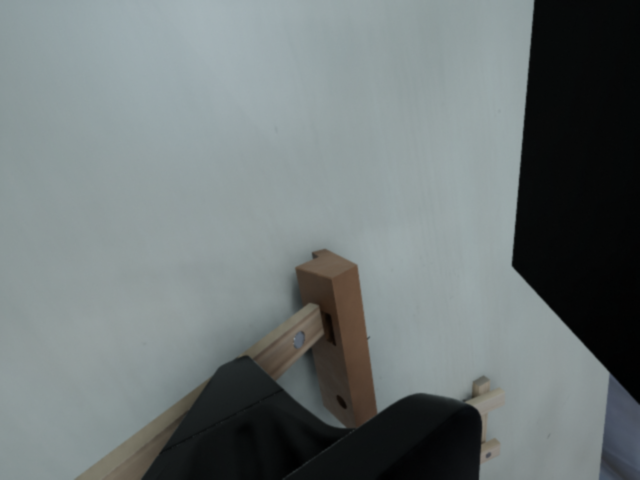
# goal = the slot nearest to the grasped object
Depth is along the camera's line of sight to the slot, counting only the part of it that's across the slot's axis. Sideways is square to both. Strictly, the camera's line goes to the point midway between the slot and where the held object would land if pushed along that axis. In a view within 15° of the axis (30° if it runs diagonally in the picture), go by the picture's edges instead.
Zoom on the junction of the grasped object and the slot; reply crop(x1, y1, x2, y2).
crop(230, 270, 350, 390)
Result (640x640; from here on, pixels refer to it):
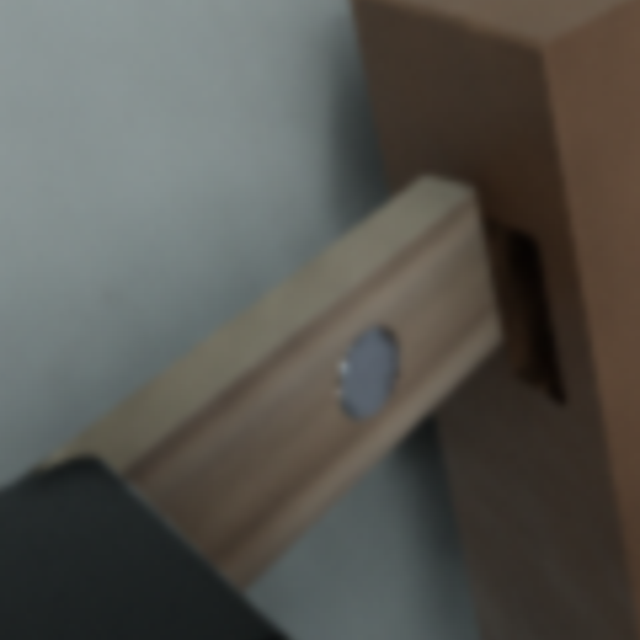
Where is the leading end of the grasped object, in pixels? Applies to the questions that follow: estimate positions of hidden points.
(464, 256)
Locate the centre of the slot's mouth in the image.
(523, 309)
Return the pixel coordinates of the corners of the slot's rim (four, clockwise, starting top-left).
(481, 213), (537, 239), (566, 407), (511, 374)
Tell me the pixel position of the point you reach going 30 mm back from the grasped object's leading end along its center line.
(245, 446)
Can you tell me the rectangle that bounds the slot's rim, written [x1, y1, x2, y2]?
[481, 213, 566, 407]
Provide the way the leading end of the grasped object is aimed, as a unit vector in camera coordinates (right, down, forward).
[0.61, -0.28, 0.74]
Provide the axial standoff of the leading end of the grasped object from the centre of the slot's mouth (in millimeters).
1.5 mm
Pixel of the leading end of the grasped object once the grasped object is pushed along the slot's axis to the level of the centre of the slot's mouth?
(475, 249)
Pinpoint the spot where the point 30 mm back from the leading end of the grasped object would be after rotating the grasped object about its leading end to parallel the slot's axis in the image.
(208, 422)
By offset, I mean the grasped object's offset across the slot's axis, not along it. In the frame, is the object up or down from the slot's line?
It's up from the line in the frame.
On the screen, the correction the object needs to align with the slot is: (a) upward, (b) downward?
(b) downward
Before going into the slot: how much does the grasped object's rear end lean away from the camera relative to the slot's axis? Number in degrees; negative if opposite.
-9
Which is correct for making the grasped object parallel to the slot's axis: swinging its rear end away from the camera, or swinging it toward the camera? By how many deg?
away, 9°
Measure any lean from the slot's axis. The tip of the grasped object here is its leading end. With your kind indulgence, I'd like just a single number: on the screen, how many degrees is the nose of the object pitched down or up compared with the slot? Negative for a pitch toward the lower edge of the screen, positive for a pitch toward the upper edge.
+7°
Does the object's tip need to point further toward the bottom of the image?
Yes
